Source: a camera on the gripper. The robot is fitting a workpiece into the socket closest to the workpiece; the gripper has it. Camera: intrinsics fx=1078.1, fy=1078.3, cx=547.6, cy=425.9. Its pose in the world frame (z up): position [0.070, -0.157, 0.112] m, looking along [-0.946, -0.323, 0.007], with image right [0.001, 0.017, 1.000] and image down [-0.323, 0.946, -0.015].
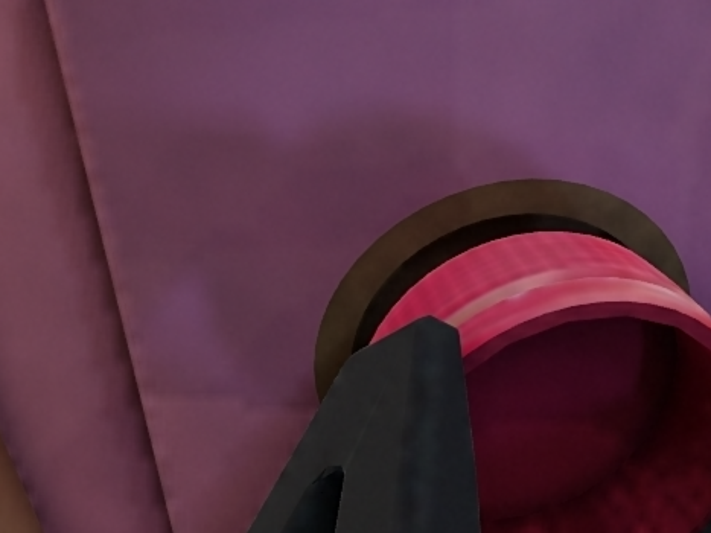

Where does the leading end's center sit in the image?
[520, 382]
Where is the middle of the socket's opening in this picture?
[510, 355]
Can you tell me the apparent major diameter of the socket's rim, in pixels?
319 px
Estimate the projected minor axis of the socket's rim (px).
247 px
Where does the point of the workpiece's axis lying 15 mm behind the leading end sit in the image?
[566, 460]
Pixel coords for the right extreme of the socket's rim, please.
[656, 293]
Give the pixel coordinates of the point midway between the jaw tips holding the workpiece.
[574, 419]
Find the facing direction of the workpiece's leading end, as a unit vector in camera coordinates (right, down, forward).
[-0.33, -0.58, 0.75]
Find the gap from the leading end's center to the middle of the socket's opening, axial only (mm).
18 mm
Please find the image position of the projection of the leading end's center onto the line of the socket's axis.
[546, 441]
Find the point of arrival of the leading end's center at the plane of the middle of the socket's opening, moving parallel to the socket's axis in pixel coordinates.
[484, 297]
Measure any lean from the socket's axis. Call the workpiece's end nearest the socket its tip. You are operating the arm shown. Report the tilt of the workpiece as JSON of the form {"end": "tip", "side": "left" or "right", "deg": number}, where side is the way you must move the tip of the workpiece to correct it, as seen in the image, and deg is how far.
{"end": "tip", "side": "right", "deg": 4.5}
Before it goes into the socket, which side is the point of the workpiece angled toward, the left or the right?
It's angled toward the left.
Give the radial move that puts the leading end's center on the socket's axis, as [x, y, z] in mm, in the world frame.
[-9.0, 4.3, 2.9]
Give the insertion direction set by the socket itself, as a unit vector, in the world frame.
[-0.48, -0.84, -0.26]
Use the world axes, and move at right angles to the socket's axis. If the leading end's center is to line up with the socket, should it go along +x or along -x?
-x
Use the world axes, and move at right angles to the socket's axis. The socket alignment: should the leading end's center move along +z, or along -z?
+z
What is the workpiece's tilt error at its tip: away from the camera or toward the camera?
The tip is off by 2.1° away from the camera.
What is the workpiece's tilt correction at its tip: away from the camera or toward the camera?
The tip needs 2.1° toward the camera.
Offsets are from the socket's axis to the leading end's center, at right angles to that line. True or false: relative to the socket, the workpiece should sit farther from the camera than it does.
True
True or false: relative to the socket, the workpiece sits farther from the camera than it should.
False
